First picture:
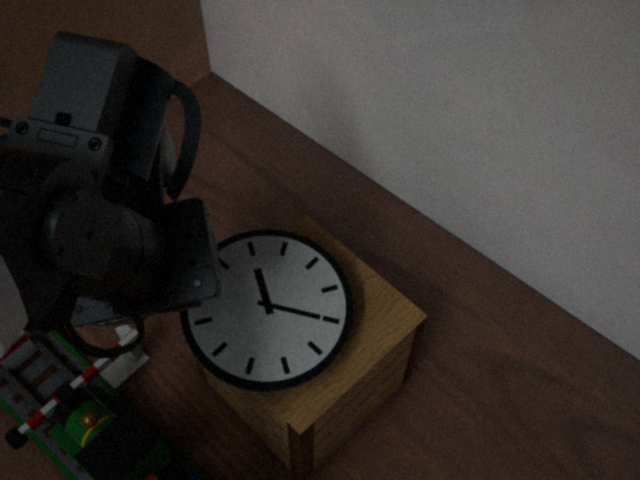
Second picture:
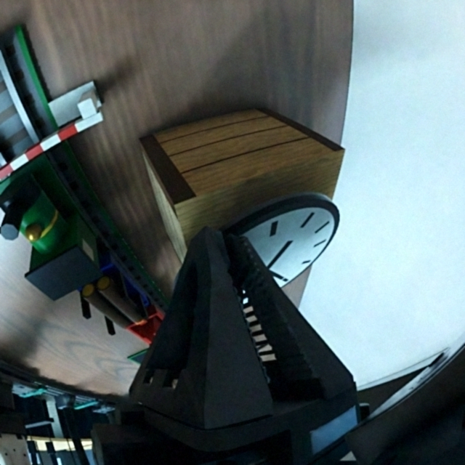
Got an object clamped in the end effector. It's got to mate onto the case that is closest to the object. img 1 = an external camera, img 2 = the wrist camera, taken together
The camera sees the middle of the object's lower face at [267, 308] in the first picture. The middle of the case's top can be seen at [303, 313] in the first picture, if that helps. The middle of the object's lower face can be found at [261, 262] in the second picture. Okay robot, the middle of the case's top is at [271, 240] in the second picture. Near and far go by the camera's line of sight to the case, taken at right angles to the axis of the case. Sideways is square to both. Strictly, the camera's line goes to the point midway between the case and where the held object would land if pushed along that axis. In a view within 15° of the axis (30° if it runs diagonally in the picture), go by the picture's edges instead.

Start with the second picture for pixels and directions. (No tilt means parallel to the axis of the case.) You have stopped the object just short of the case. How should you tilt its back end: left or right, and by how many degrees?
Right, 6°

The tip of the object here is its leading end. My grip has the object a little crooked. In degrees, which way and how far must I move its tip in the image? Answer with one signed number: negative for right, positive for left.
6°

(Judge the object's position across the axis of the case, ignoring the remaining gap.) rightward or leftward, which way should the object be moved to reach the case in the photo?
rightward

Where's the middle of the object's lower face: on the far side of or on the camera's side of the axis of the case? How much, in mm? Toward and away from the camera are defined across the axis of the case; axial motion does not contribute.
Camera's side, 23.7 mm

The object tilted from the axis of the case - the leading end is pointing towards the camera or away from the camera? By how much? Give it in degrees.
Towards, 5°
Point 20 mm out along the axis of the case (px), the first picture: [303, 300]
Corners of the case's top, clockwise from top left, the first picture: [178, 311], [306, 214], [428, 315], [300, 435]
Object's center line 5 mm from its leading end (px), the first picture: [267, 305]
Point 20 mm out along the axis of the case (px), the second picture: [284, 256]
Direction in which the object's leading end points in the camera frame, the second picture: [-0.44, -0.73, 0.53]
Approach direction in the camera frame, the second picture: [-0.48, -0.63, 0.62]
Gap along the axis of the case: 23.2 mm
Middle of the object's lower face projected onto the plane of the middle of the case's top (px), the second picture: [245, 242]
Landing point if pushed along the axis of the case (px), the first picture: [269, 322]
